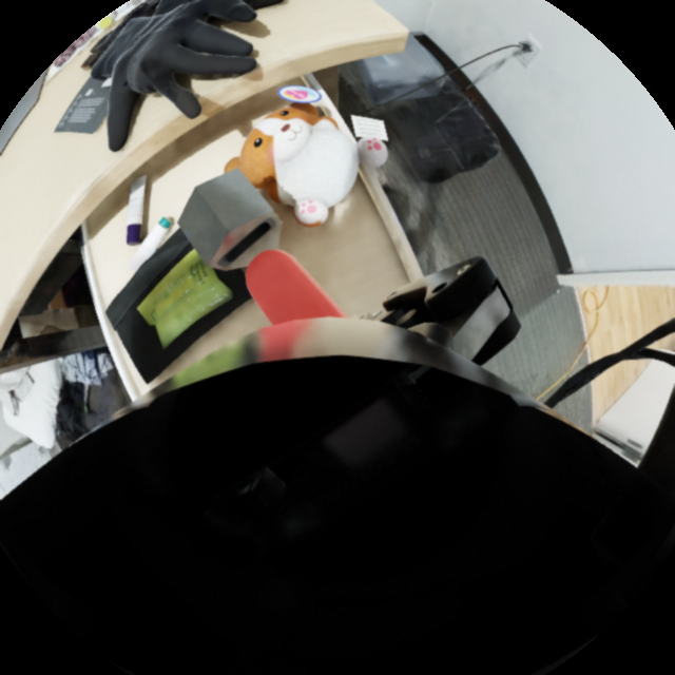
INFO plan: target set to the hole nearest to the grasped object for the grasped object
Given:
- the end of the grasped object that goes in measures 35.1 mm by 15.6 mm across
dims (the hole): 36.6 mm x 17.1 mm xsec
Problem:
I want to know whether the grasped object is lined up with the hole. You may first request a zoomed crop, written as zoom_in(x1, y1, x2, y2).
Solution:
zoom_in(180, 180, 340, 340)
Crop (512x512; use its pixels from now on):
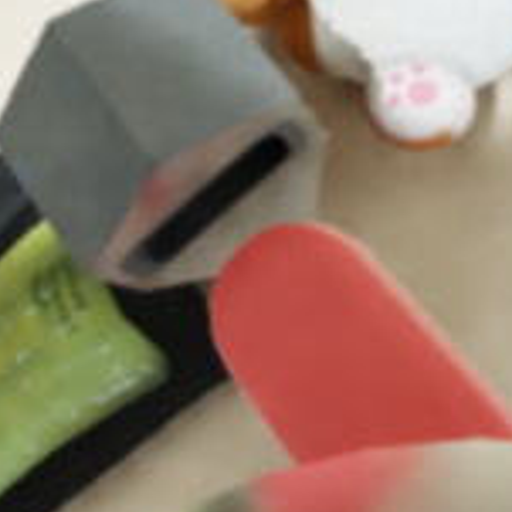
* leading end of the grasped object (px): (248, 249)
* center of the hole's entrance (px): (214, 200)
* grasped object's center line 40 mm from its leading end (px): (372, 405)
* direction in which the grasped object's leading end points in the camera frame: [-0.62, -0.78, -0.12]

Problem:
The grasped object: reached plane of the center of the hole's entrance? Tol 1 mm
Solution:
no
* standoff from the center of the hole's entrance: 12 mm
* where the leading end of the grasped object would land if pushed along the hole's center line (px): (214, 205)
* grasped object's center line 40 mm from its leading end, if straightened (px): (371, 405)

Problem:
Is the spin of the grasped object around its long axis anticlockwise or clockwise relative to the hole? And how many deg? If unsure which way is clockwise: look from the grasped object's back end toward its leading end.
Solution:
anticlockwise, 15 degrees

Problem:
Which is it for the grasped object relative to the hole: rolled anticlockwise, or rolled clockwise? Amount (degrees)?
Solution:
anticlockwise, 15 degrees

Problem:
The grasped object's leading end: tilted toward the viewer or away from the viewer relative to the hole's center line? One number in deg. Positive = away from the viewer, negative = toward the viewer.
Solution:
-1

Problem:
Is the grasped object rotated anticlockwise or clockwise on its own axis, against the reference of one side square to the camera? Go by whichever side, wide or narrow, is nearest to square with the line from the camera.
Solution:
anticlockwise
